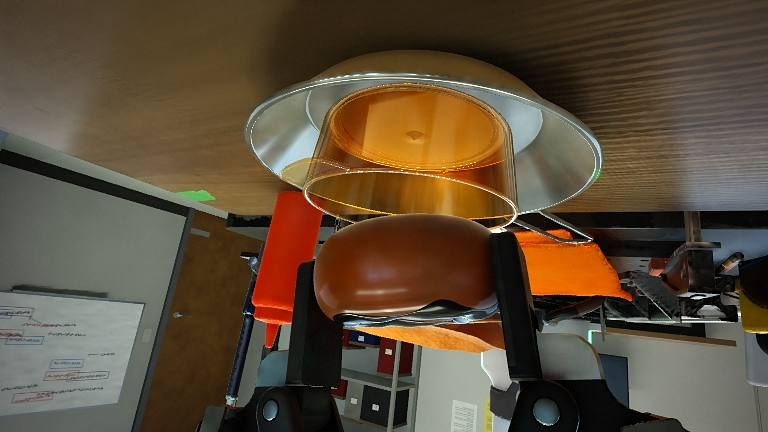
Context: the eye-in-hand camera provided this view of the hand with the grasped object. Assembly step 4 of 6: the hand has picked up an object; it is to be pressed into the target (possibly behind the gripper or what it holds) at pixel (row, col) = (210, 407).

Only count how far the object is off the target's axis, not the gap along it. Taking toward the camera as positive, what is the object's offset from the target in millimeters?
27.9 mm
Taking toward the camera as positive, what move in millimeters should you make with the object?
-27.9 mm
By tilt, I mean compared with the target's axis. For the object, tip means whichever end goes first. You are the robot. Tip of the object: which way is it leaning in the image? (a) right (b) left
b
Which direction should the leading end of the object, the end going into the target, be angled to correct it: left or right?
right
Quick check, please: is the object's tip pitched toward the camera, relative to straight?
No
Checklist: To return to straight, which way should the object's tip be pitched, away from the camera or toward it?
The tip should be pitched 4.5° toward the camera.
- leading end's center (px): (411, 233)
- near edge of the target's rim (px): (410, 174)
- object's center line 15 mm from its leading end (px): (412, 279)
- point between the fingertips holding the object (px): (407, 245)
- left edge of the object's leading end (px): (338, 234)
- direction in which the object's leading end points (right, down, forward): [-0.01, -0.94, 0.33]
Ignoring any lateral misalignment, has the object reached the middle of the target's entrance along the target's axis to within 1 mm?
no
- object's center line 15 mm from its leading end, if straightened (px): (406, 279)
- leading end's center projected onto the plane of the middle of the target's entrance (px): (416, 188)
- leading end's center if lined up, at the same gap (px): (403, 247)
